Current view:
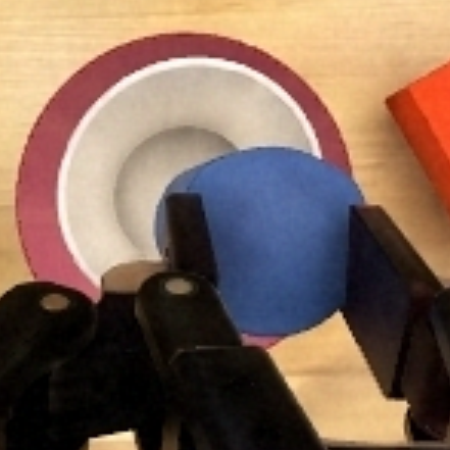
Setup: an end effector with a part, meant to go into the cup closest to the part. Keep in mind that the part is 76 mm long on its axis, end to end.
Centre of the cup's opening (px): (189, 188)
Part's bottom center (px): (222, 226)
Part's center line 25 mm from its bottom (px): (237, 230)
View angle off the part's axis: 9°
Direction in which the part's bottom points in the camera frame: [-0.04, -0.03, 1.00]
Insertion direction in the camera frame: [0.05, 0.00, 1.00]
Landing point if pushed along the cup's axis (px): (221, 226)

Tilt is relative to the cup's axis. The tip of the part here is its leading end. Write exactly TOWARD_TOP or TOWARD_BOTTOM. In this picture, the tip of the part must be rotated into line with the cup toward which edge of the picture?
TOWARD_BOTTOM

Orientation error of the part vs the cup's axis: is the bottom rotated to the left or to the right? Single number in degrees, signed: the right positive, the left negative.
-5

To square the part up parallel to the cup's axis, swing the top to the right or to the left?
Left

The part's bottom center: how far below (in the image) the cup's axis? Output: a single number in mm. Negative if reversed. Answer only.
11.3

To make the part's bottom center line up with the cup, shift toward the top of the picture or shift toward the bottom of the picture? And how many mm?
Up, 11.3 mm
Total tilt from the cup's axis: 5°
